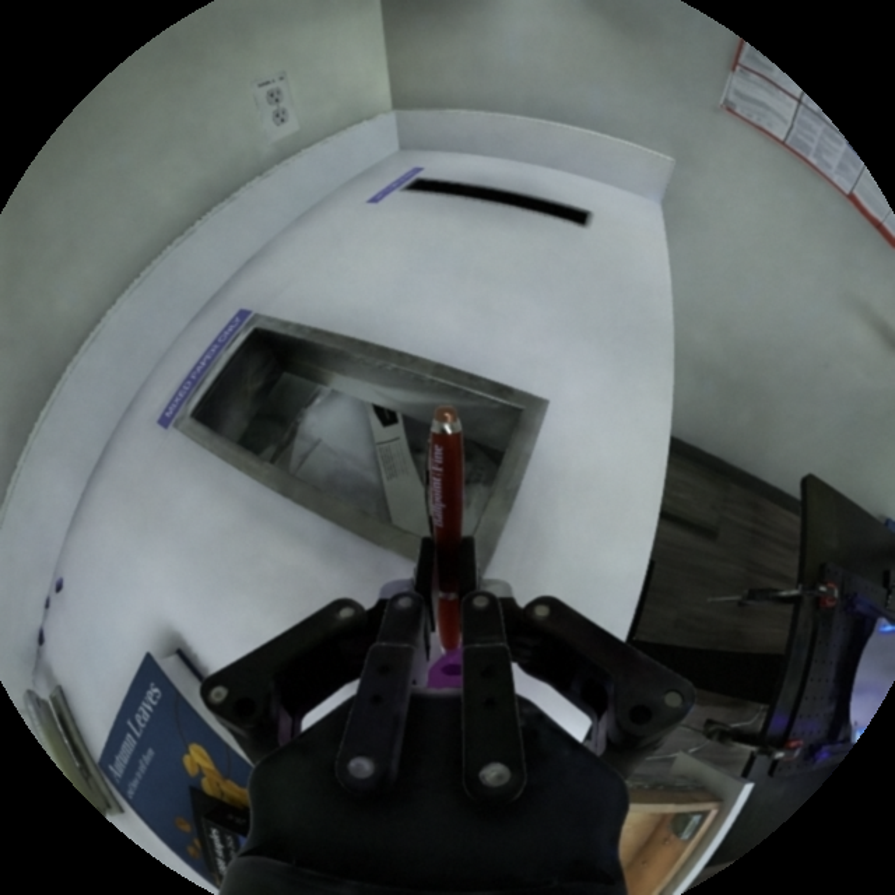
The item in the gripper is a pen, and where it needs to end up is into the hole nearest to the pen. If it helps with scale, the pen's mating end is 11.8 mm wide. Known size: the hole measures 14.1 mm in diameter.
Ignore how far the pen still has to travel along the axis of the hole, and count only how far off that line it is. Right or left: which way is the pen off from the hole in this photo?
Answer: It's off to the left.
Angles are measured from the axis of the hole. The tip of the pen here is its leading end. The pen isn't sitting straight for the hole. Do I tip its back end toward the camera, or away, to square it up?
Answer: Away
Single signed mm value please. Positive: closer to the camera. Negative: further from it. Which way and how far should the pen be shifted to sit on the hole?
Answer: 6.3
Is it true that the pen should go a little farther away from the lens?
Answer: No
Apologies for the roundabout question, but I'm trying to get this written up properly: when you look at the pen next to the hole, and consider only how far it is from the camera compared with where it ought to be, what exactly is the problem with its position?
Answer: It's too far from the camera
